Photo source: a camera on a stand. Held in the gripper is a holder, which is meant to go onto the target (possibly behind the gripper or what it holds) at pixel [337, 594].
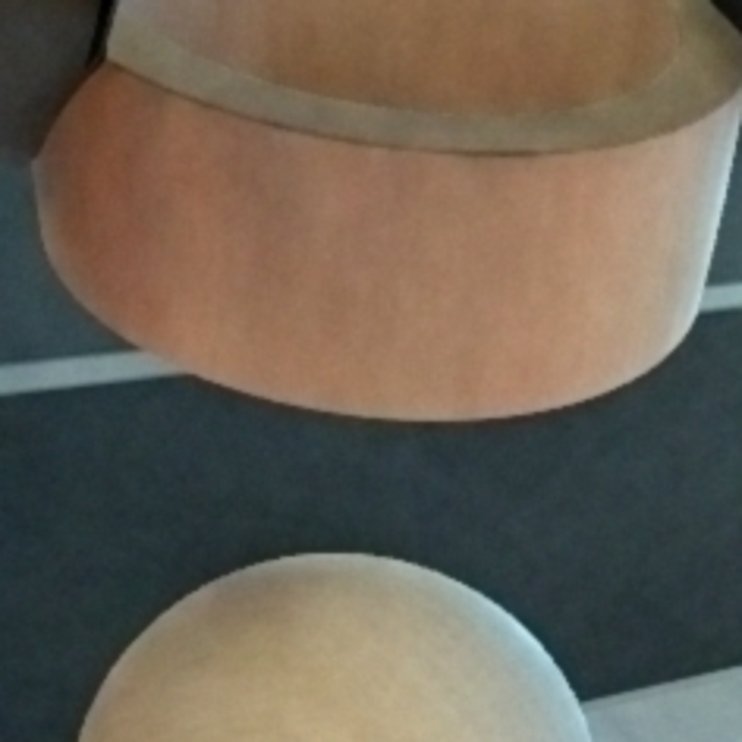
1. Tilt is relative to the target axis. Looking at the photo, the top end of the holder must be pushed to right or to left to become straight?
left
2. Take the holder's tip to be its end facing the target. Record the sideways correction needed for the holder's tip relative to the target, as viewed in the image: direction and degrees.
Right, 2°
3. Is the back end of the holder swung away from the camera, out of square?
No
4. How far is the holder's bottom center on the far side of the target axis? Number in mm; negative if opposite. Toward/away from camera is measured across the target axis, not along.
-1.2
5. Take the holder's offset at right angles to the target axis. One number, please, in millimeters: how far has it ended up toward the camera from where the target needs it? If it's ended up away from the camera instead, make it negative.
+1.2 mm
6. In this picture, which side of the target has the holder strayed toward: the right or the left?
It has strayed toward the right.
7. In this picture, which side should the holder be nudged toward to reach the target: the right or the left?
It should be nudged toward the left.
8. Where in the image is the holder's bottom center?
(384, 234)
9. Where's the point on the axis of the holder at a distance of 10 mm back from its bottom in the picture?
(393, 78)
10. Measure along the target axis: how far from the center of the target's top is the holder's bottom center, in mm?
28.1 mm
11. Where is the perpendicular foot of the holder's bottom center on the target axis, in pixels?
(338, 224)
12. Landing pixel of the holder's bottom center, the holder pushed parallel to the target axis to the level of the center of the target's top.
(376, 605)
